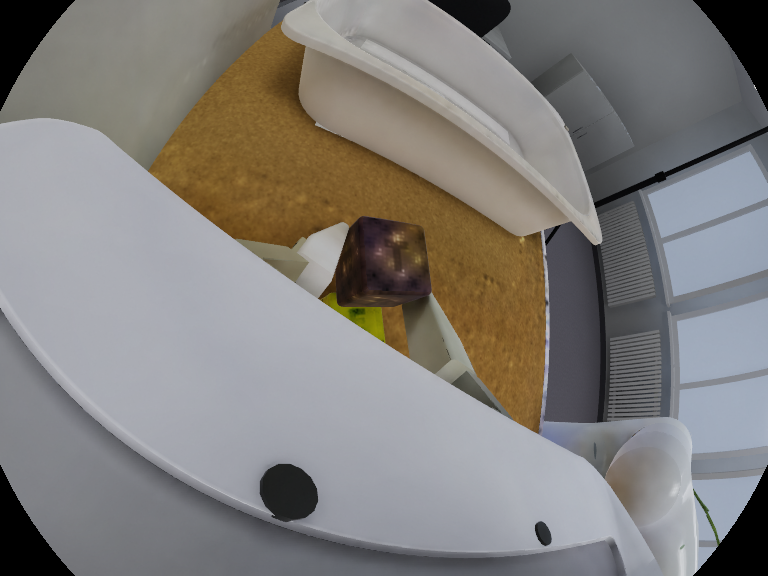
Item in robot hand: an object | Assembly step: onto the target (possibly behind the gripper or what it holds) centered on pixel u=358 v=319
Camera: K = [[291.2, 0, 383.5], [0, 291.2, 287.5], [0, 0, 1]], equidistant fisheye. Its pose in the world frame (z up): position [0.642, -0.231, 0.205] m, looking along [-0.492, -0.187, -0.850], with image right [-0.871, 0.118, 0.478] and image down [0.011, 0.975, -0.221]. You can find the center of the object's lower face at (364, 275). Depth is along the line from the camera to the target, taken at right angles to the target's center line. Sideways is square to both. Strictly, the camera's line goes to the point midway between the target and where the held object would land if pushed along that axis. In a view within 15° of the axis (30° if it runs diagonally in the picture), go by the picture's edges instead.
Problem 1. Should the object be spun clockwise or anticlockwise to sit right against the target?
anticlockwise
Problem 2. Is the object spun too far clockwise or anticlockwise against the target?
clockwise
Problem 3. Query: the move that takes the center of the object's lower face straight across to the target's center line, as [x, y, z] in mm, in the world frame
[-5.6, 21.7, 0.0]
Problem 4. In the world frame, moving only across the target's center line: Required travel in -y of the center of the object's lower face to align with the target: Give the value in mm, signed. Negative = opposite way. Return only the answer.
-21.7
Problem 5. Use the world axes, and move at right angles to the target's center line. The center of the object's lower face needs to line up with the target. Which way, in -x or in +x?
-x
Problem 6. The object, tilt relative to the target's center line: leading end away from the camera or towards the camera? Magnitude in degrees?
0°
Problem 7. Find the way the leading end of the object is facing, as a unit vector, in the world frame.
[0.00, 0.00, -1.00]
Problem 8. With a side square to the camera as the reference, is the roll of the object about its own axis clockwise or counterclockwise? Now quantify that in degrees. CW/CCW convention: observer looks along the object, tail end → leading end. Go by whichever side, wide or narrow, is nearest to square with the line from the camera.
clockwise, 31°
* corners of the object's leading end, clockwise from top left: (333, 242), (389, 248), (394, 307), (335, 307)
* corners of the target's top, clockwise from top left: (330, 292), (380, 291), (386, 344), (335, 349)
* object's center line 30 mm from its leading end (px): (391, 259)
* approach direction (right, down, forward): [-0.48, 0.22, 0.85]
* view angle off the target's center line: 25°
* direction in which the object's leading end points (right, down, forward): [-0.48, 0.22, 0.85]
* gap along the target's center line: 26.0 mm
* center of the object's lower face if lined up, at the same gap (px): (377, 313)
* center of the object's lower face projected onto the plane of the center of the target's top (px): (347, 286)
